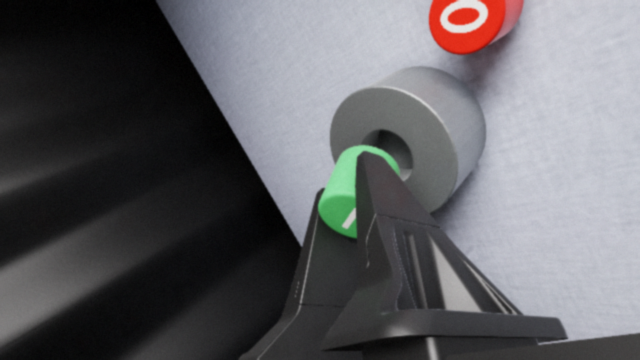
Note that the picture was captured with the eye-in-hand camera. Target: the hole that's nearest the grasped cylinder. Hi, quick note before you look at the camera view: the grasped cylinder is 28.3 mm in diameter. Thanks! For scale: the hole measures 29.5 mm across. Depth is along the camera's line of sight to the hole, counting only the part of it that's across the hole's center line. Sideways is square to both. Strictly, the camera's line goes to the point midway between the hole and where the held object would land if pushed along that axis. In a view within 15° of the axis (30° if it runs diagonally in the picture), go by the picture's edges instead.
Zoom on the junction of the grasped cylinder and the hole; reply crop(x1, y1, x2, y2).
crop(300, 70, 490, 260)
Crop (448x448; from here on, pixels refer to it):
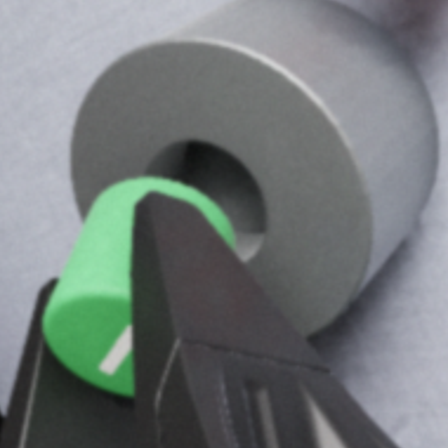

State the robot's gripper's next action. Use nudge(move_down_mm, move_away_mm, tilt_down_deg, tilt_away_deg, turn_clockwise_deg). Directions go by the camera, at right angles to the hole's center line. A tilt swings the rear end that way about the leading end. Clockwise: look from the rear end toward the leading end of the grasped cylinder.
nudge(0.8, 4.9, -22, 2, 0)

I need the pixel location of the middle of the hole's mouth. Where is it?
(201, 206)

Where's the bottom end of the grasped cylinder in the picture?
(161, 233)

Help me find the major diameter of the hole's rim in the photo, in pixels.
140

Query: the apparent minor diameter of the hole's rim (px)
110

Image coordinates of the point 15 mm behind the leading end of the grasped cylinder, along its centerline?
(141, 289)

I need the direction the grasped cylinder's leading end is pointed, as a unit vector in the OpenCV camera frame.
[0.33, -0.69, 0.64]

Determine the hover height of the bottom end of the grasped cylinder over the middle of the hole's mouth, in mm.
20.2

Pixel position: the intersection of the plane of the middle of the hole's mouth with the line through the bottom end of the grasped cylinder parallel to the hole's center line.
(214, 191)

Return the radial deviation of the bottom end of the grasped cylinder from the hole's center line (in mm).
4.9
